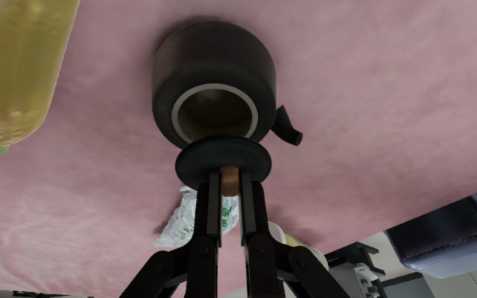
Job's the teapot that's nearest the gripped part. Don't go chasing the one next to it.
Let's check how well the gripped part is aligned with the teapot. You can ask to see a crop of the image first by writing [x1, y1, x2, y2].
[150, 40, 330, 220]
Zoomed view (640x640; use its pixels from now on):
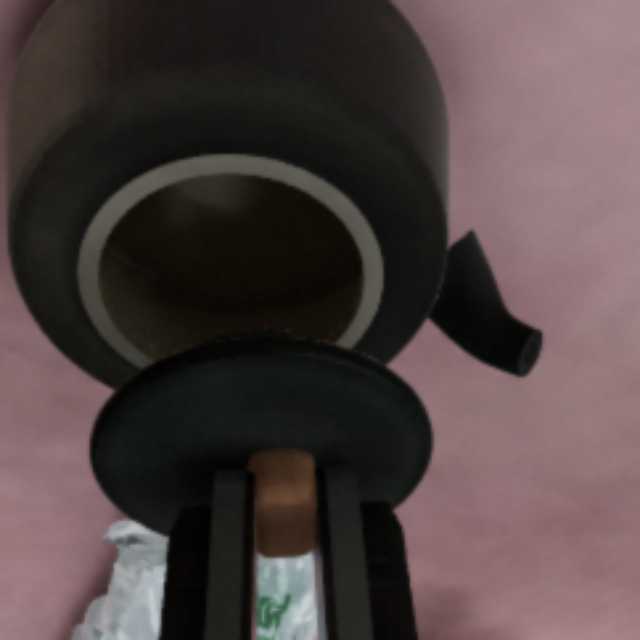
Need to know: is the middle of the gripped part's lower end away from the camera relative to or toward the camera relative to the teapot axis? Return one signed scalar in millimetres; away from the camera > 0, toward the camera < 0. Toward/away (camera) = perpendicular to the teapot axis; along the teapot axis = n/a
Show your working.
Leading end at [262, 407], teapot at [232, 289]
Gap along the axis ≈ 20.0 mm
Pushed straight in, it lands at [259, 334]
Its miss has a component of 45.2 px away from the camera
Scale that way ≈ 3.83 px/mm
Offset = 45.2 / 3.83 = 11.8 mm
So: 11.8
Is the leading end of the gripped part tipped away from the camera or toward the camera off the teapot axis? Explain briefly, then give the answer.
If it were straight, the gripped part would be seen about 48° from end-on
It's seen about 51° from end-on
Its tail end leans 51 - 48 = 3° away from the camera, so its leading end points toward the camera
So: toward
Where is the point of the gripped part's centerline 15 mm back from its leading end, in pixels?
[264, 474]
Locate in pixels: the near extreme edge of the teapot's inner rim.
[229, 173]
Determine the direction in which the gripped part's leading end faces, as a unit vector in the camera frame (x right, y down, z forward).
[-0.07, -0.76, 0.65]
